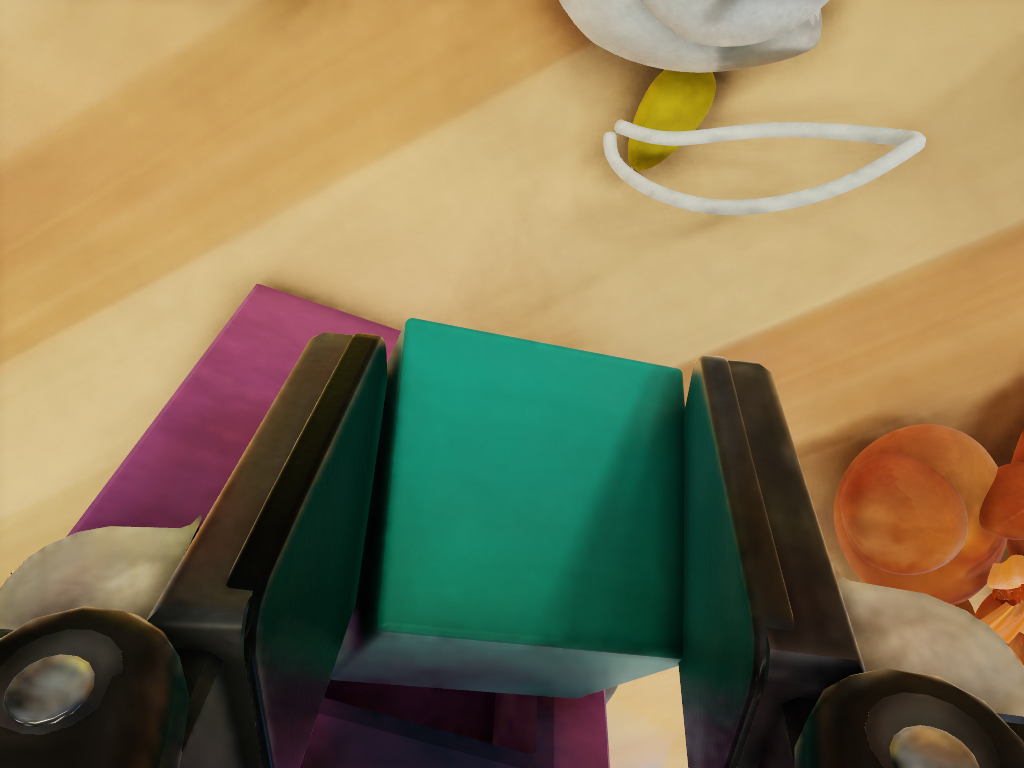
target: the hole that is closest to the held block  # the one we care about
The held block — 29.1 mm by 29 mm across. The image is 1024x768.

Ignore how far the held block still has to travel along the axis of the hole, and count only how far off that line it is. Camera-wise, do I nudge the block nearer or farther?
nearer

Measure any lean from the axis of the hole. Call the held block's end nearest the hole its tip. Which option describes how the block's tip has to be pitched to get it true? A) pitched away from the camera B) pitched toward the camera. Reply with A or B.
B

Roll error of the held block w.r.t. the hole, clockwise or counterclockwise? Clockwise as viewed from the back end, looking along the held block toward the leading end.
counterclockwise

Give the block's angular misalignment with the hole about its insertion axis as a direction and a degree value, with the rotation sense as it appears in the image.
anticlockwise 12 deg
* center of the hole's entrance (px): (421, 617)
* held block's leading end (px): (464, 561)
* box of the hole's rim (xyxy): [263, 505, 540, 755]
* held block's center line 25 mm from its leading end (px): (535, 495)
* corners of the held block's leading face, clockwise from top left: (355, 430), (577, 464), (578, 699), (325, 680)
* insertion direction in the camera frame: [-0.33, 0.82, 0.47]
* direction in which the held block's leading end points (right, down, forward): [-0.32, 0.42, 0.85]
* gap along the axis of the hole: 0.89 cm
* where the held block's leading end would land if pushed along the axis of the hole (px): (441, 614)
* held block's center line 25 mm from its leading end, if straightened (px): (537, 389)
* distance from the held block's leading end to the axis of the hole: 0.29 cm
